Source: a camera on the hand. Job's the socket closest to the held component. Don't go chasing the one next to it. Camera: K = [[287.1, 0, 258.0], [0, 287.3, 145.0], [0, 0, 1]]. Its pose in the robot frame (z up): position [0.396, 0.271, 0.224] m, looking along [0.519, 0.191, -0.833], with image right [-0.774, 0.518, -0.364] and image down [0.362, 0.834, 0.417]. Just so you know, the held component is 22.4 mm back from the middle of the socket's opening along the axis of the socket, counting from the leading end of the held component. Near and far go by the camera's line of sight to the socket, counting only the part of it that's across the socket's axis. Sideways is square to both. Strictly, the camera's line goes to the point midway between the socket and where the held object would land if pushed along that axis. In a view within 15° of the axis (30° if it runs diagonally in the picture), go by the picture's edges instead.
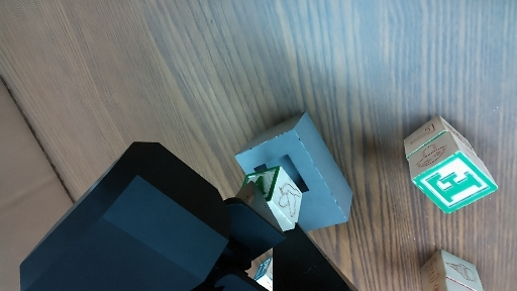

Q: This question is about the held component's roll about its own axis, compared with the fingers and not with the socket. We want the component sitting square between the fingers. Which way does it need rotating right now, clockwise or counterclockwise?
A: It needs rotating counterclockwise, by 11°.

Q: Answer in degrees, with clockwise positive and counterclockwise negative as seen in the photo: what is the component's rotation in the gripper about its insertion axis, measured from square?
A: +11°

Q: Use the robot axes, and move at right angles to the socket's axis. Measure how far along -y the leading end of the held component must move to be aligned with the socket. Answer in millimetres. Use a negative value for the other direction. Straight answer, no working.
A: -7.6

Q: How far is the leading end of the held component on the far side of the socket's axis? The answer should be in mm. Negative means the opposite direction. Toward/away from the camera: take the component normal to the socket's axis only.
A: -10.2

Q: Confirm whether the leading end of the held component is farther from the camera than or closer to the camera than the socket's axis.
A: Closer

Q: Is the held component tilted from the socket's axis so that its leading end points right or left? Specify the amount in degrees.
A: Left, 12°

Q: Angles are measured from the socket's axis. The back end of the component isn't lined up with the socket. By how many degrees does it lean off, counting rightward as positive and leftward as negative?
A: +12°

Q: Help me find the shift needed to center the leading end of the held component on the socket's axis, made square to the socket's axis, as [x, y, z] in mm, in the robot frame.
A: [7.2, 7.6, 0.0]

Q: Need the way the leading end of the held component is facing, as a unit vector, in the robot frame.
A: [-0.07, -0.29, -0.96]

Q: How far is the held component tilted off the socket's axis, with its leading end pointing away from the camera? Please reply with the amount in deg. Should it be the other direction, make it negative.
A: -13

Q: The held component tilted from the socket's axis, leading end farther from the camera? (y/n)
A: No

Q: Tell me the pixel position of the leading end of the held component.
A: (274, 183)

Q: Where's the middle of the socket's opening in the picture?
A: (280, 179)

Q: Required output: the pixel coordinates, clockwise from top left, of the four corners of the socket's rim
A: (253, 168), (287, 153), (309, 190), (274, 201)

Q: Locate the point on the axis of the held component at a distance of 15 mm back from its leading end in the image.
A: (269, 200)

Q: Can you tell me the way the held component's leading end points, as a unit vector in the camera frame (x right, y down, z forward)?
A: [0.25, -0.66, 0.71]

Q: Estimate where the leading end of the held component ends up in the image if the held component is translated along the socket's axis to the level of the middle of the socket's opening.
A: (283, 168)

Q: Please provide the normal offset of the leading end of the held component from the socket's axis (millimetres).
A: 10.5 mm
